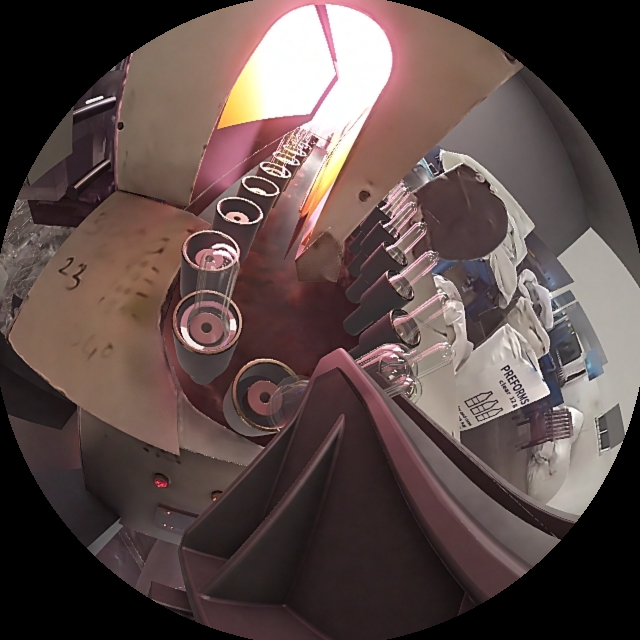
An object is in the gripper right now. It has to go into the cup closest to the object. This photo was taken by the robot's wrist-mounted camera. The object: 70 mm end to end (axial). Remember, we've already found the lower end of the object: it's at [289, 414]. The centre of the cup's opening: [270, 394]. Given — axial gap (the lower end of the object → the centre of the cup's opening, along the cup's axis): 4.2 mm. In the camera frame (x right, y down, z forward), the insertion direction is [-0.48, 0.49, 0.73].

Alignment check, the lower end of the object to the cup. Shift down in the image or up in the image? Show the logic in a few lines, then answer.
Leading end at [289, 414], cup at [270, 394]
Gap along the axis ≈ 4.2 mm
Pushed straight in, it lands at [286, 415]
Its miss has a component of 26.2 px down in the image
Scale that way ≈ 2.0 px/mm
Offset = 26.2 / 2.0 = 13.1 mm
Answer: Up
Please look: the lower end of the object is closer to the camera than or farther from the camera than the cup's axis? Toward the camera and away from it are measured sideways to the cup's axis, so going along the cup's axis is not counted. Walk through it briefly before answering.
Leading end at [289, 414], cup at [270, 394]
Gap along the axis ≈ 4.2 mm
Pushed straight in, it lands at [286, 415]
Its miss has a component of 4.0 px farther from the camera
Scale that way ≈ 1.84 px/mm
Offset = 4.0 / 1.84 = 2.2 mm
Answer: Farther
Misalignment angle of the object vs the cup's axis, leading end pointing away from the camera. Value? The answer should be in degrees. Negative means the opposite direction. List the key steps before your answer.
If it were straight, the object would be seen about 23° from end-on
It's seen about 32° from end-on
Its back end leans 32 - 23 = 9° farther from the camera, so its leading end points closer to the camera
Answer: -9
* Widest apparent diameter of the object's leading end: 51 px
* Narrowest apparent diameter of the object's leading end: 44 px
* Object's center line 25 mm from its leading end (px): [321, 401]
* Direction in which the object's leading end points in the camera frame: [-0.59, 0.51, 0.62]
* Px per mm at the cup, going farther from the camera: 1.8
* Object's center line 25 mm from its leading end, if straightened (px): [313, 404]
